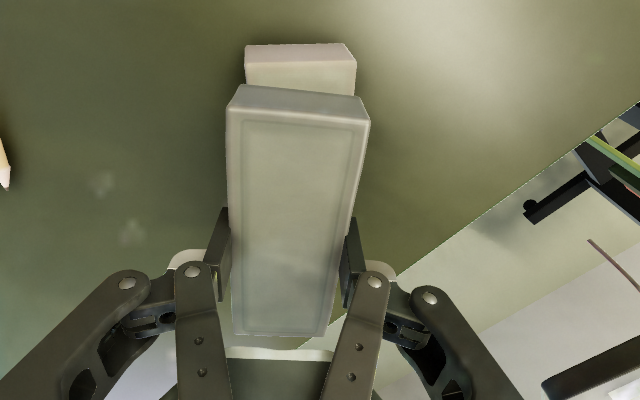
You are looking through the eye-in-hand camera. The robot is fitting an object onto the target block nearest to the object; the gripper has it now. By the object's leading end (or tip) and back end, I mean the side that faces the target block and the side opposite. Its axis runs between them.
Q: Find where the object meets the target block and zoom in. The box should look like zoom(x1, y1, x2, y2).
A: zoom(110, 0, 480, 370)
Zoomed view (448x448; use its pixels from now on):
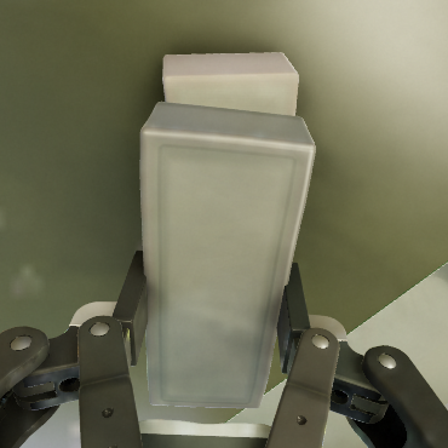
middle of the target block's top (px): [234, 216]
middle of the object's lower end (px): [217, 257]
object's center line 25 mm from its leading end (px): [215, 297]
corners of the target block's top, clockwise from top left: [163, 77], [301, 74], [278, 302], [189, 311]
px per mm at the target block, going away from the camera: 1.8
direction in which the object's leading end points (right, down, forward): [-0.04, -0.56, 0.83]
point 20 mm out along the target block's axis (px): [240, 245]
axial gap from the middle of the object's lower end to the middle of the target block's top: 19.2 mm
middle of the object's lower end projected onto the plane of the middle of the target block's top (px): [213, 229]
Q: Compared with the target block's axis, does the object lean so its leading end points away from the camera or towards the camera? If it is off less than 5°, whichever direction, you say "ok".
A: away
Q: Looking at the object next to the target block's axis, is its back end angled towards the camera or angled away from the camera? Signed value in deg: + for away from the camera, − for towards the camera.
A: -7
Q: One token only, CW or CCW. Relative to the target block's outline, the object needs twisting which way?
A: CCW
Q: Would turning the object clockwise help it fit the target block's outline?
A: No.
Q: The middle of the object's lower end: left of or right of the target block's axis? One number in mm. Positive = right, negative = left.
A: -10.1
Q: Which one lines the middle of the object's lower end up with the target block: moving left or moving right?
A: right
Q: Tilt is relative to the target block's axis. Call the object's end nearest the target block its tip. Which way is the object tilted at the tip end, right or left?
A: Right
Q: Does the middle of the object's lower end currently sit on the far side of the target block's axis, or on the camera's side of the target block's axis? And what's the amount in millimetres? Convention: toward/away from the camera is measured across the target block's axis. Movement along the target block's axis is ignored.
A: far side, 5.3 mm
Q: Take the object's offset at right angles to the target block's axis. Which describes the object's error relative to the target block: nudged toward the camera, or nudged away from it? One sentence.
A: It's nudged away from the camera.
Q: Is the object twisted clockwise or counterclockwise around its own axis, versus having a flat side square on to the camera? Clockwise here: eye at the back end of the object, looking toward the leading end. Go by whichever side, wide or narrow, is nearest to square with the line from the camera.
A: clockwise
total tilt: 9°
